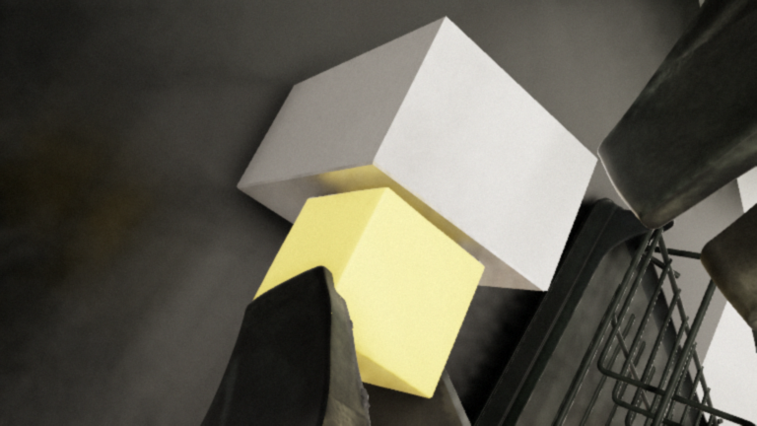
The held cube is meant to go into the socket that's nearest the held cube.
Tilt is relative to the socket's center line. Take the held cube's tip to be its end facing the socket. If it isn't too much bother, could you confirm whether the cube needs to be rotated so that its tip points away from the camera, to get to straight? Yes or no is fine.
No
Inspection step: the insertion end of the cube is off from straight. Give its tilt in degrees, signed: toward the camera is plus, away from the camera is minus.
-4°
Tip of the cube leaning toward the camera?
No
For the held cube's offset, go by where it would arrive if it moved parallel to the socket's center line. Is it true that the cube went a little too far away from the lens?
No
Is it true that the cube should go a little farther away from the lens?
Yes
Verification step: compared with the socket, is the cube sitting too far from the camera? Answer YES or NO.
NO
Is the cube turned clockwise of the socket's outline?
Yes.
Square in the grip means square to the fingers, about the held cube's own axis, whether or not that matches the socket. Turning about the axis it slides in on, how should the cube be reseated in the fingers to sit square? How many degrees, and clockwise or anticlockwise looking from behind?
10 degrees clockwise
